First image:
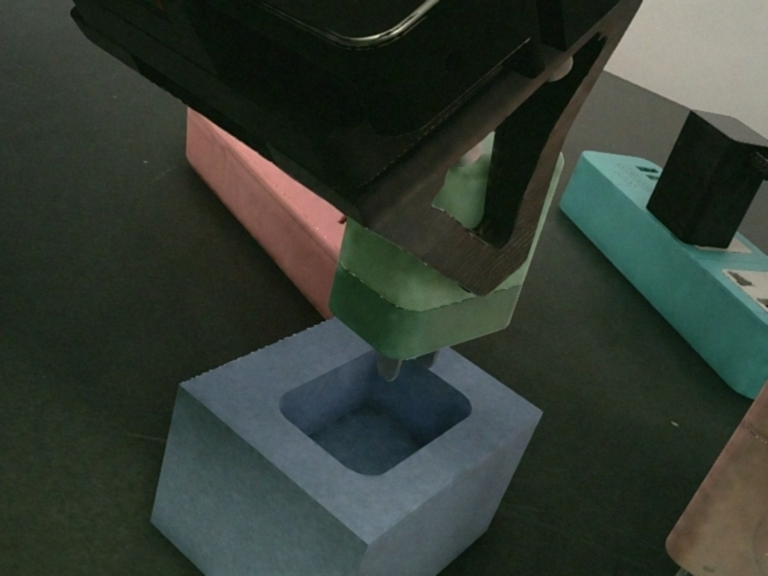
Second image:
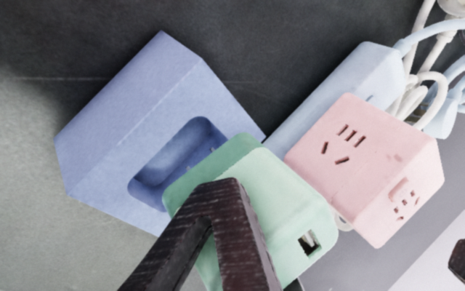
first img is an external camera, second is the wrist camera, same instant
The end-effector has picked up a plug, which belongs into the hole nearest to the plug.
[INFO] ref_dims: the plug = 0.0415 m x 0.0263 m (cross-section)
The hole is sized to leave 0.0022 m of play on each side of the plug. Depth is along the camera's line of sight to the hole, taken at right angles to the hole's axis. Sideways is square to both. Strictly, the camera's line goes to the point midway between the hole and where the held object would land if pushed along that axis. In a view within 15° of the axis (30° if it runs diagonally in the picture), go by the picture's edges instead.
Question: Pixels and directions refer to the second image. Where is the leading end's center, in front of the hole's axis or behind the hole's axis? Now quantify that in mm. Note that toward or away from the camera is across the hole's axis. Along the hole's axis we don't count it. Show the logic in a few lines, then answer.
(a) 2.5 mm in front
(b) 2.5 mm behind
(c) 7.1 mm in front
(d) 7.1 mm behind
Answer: The second image: leading end at (200, 159), hole at (182, 167)
The first image: leading end at (404, 371), hole at (379, 405)
Let g be the gap along the axis, d the offset away from the second image's camera, and s the offset to the right in the second image
s ≈ 8.0 mm
In the second image it looks 1.9 mm out along the axis: 0.67 g + 0.74 d - 0.03 s = 1.9
In the first image it looks 9.5 mm out along the axis: 0.8 g - 0.36 d + 0.48 s = 9.5
Solving: g = 6.0 mm, d = -2.5 mm
Answer: a

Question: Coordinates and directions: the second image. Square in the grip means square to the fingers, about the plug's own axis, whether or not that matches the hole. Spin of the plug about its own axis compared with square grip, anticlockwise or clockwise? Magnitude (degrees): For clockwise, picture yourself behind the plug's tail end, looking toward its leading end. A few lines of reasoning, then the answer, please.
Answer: Across its leading end, its midline runs from (187, 169) to (213, 149)
Square in the fingers, that would run from (187, 170) to (213, 149)
So it's rolled about 2° clockwise
Answer: Clockwise, 2°

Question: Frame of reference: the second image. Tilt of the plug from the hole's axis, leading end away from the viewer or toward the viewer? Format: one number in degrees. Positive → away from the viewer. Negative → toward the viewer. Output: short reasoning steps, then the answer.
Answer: If it were straight, the plug would be seen about 43° from end-on
It's seen about 39° from end-on
Its tail end leans 43 - 39 = 4° toward the viewer, so its leading end points away from the viewer
Answer: 4

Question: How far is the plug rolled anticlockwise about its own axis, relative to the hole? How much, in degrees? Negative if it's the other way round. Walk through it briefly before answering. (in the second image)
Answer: Across its leading end, its midline runs from (187, 169) to (213, 149)
Matched to the hole, that would run from (188, 171) to (212, 147)
So it's rolled about 10° clockwise
Answer: -10

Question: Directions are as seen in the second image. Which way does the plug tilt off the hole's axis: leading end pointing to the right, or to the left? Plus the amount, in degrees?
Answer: Right, 1°

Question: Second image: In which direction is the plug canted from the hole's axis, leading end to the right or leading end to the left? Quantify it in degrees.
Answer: Right, 1°

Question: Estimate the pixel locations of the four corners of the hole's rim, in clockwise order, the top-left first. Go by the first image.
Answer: (266, 402), (389, 341), (482, 407), (367, 484)

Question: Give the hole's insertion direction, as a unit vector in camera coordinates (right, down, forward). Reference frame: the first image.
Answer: [-0.27, 0.82, 0.50]

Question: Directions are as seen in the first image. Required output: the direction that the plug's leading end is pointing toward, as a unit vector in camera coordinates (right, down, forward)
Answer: [-0.22, 0.85, 0.47]

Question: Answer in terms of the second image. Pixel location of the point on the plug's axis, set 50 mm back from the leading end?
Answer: (264, 239)

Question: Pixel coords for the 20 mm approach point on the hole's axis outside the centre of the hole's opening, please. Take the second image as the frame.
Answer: (202, 194)

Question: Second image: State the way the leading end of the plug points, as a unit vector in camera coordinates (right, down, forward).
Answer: [-0.47, -0.47, 0.75]

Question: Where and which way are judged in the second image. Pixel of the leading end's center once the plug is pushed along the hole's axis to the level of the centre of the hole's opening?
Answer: (194, 152)

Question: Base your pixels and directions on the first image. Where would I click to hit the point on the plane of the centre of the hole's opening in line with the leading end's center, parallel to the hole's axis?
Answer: (397, 390)

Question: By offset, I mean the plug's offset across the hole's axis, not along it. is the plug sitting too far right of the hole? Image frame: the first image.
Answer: yes
